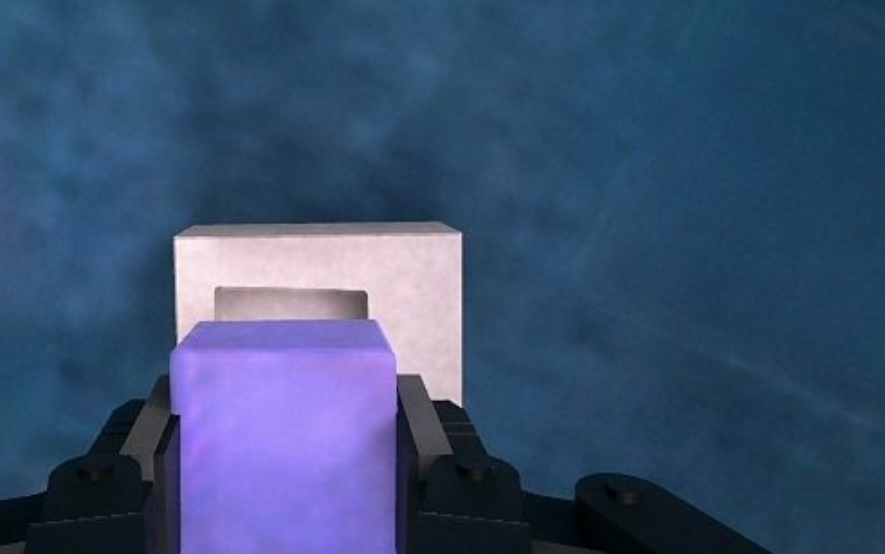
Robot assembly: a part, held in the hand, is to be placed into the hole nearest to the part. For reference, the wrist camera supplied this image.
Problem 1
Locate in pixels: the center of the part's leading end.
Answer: (290, 403)

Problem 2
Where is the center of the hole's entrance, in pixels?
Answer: (291, 360)

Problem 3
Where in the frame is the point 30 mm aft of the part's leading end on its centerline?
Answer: (287, 451)

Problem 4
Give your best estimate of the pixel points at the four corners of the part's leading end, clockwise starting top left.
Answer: (193, 321), (379, 312), (387, 485), (202, 495)

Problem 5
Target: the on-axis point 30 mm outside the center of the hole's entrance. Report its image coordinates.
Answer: (288, 391)

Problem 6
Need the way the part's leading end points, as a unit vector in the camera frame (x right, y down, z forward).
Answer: [-0.01, -0.05, 1.00]

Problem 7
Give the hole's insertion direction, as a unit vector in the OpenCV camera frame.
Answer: [-0.01, -0.08, 1.00]

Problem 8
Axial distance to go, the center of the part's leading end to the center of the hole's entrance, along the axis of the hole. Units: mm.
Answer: Hard to tell when looking along the axis: probably 52 to 76 mm. A look from the side would settle it.

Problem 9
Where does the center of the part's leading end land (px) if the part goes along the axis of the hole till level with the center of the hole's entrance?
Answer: (295, 340)

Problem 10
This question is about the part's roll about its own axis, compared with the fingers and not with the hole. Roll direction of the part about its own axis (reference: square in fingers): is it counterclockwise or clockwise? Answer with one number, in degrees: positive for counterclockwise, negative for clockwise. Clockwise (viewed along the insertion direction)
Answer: +2.8

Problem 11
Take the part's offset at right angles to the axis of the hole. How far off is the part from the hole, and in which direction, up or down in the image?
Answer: 6 mm up

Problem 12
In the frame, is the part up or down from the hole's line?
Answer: It's up from the line in the frame.

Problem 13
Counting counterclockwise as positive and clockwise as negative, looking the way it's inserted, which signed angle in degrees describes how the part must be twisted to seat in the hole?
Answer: -1.8°

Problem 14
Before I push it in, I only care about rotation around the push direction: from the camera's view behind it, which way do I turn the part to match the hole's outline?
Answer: Clockwise

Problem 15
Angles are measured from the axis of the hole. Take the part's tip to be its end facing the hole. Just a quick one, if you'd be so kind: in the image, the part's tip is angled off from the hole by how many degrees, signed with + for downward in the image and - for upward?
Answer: +1.8°

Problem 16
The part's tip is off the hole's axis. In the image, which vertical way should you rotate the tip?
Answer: Up
